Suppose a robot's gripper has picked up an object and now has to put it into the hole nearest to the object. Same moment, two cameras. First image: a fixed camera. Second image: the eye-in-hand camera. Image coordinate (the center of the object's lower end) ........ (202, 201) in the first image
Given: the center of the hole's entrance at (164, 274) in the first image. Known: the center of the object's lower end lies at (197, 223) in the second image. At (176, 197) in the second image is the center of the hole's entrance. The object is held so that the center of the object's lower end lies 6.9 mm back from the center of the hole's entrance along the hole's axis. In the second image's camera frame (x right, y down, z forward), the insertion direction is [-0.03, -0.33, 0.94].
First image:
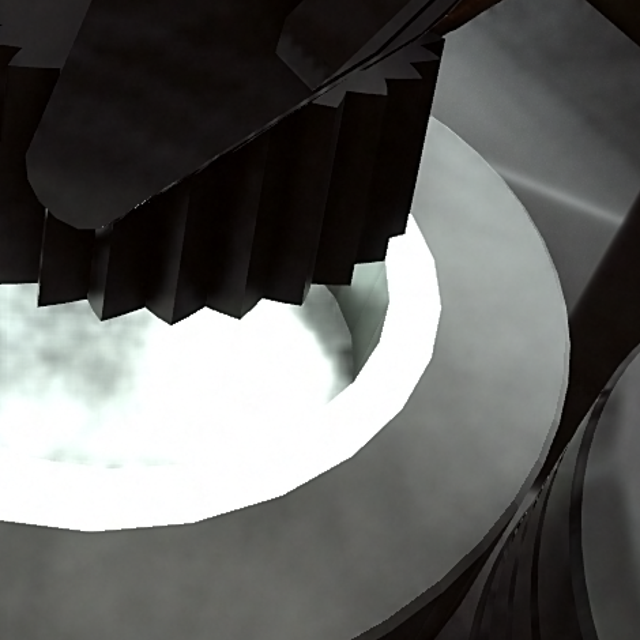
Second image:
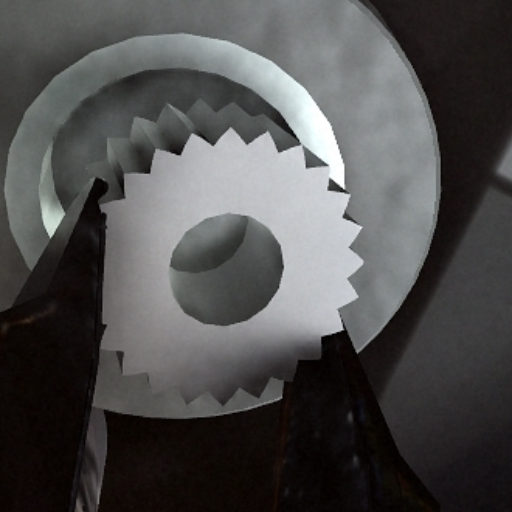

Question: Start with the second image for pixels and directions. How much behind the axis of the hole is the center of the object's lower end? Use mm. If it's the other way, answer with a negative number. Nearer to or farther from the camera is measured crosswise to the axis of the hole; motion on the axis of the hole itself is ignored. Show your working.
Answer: The second image: leading end at (197, 223), hole at (176, 197)
The first image: leading end at (202, 201), hole at (164, 274)
Let g be the gap along the axis, d the offset away from the second image's camera, and s the offset to the right in the second image
s ≈ 3.6 mm
In the second image it looks 3.8 mm out along the axis: 0.43 g + 0.9 d - 0.02 s = 3.8
In the first image it looks 7.3 mm out along the axis: 0.68 g + 0.03 d + 0.73 s = 7.3
Solving: g = 6.8 mm, d = 1.0 mm
=> +1.0

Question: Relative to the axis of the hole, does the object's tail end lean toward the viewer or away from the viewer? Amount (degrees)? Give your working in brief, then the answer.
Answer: Leading end at (197, 223)
20 mm back along its center line: (226, 268)
If it were straight, that would be at (195, 290)
The difference has a component of 20.8 px toward the viewer
At about 6.55 px/mm, that's 20.8 / 6.55 = 3.2 mm
Its tail end leans asin(3.2 / 20) = 9° that way, so its leading end points away from the viewer
=> 9 degrees toward

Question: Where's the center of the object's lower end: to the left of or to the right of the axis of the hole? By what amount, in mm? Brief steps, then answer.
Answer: Leading end at (197, 223), hole at (176, 197)
Gap along the axis ≈ 6.9 mm
Pushed straight in, it lands at (198, 204)
Its miss has a component of 22.6 px to the right
Scale that way ≈ 6.27 px/mm
Offset = 22.6 / 6.27 = 3.6 mm
=> 3.6 mm right
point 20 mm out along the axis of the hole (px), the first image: (220, 124)
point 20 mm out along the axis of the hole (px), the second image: (170, 257)
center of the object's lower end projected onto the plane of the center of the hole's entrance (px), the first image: (183, 249)
